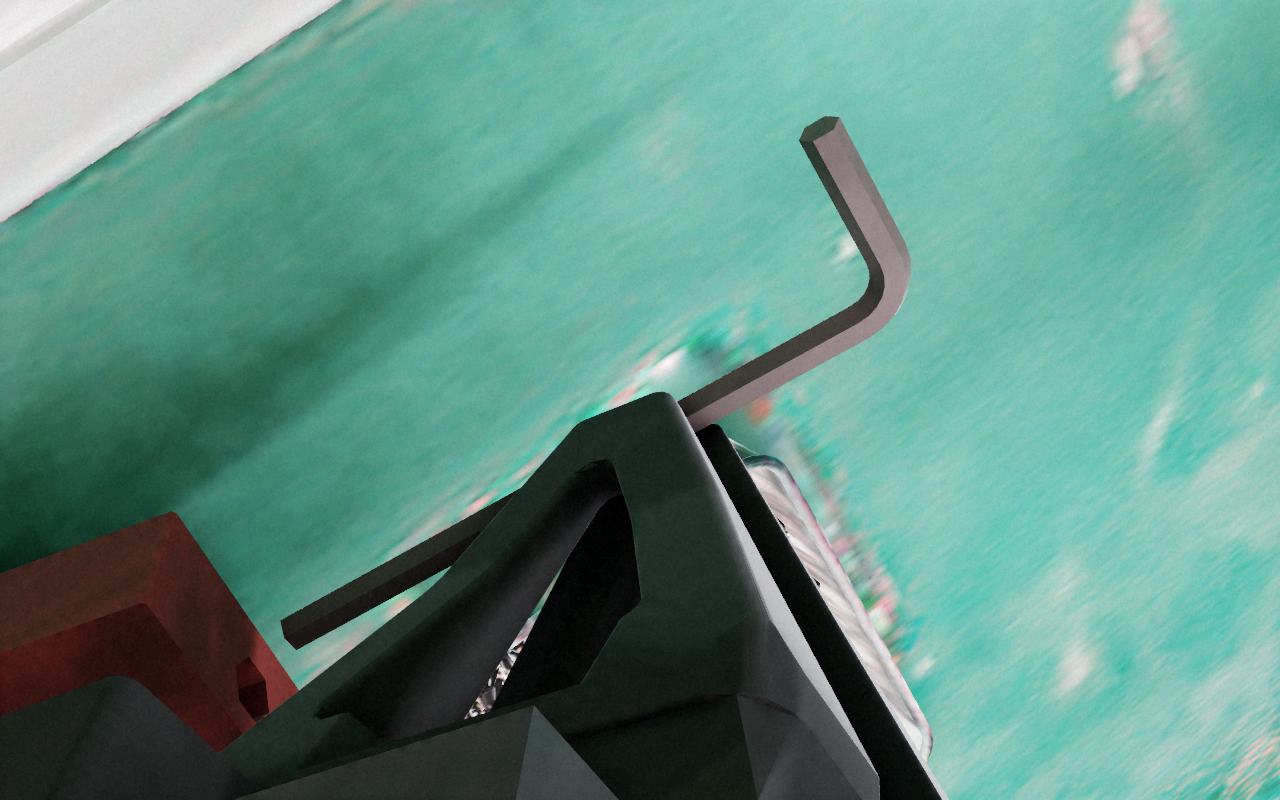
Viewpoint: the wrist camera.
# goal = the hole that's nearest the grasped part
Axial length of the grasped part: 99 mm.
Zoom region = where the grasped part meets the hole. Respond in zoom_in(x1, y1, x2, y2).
zoom_in(190, 460, 530, 800)
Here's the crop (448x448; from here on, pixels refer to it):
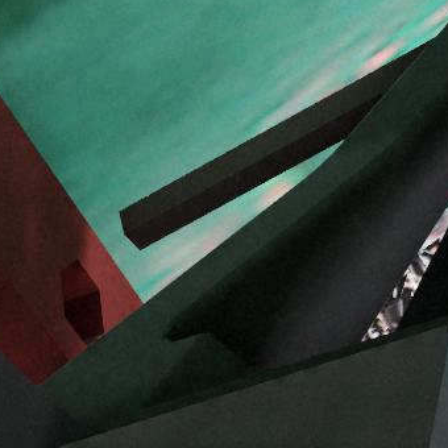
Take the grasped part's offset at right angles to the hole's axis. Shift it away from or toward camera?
Toward
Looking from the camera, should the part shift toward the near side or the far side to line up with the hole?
Near side
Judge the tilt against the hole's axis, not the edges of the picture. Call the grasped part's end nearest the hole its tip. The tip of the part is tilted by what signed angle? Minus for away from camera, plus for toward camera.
-6°
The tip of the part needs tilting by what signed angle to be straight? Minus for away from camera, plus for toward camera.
+6°
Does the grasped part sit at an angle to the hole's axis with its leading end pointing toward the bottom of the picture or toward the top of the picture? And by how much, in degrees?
Down, 9°
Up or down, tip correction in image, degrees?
Up 9°
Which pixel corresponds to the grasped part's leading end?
(134, 227)
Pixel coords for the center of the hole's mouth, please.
(82, 302)
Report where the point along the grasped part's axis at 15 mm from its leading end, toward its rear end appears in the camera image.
(251, 163)
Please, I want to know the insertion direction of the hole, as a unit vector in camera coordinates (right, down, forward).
[-0.94, 0.34, 0.10]
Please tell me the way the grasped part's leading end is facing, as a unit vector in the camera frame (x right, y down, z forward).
[-0.86, 0.48, 0.18]
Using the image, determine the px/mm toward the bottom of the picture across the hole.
9.6
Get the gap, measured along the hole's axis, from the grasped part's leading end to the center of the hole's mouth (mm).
7.0 mm
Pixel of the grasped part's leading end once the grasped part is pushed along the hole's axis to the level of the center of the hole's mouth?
(74, 248)
